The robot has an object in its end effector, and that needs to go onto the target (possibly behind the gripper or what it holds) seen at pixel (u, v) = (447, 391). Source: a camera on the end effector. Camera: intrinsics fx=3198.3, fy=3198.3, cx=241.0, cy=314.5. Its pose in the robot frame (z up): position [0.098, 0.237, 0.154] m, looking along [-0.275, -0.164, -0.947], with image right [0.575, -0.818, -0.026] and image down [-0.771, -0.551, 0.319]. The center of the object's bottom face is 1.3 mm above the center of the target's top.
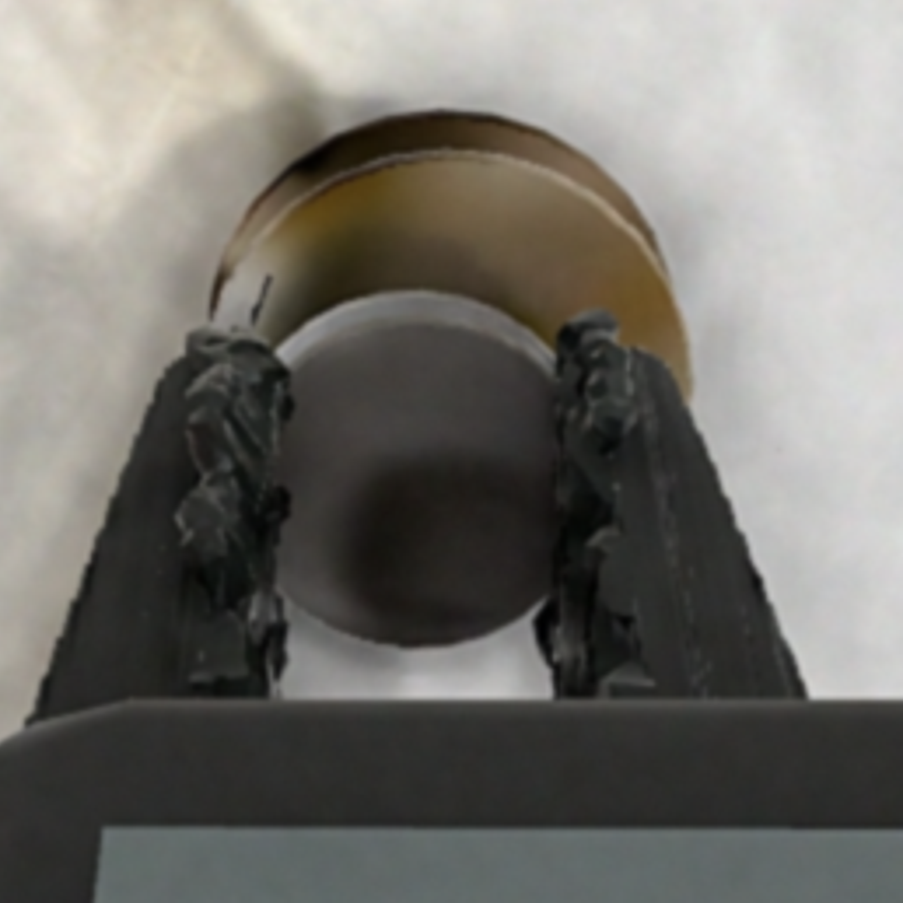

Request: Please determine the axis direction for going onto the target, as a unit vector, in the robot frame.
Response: [0.00, 0.00, -1.00]
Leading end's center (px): (413, 454)
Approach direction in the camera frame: [0.03, -0.32, 0.95]
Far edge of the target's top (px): (466, 617)
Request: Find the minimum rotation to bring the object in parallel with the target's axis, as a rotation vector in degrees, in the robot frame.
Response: [0, 2, 0]
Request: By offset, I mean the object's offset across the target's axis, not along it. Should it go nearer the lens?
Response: Yes
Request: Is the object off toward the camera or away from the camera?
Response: away from the camera
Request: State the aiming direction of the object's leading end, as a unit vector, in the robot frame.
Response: [0.04, 0.01, -1.00]
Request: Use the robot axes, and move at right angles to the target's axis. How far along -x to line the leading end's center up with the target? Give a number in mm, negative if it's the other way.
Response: -3
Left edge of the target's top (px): (201, 412)
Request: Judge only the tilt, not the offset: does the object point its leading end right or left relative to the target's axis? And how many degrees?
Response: 1 degree right
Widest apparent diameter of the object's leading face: 353 px
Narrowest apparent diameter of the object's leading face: 322 px
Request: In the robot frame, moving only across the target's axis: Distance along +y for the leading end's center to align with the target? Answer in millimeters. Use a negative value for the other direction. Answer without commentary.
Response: 0
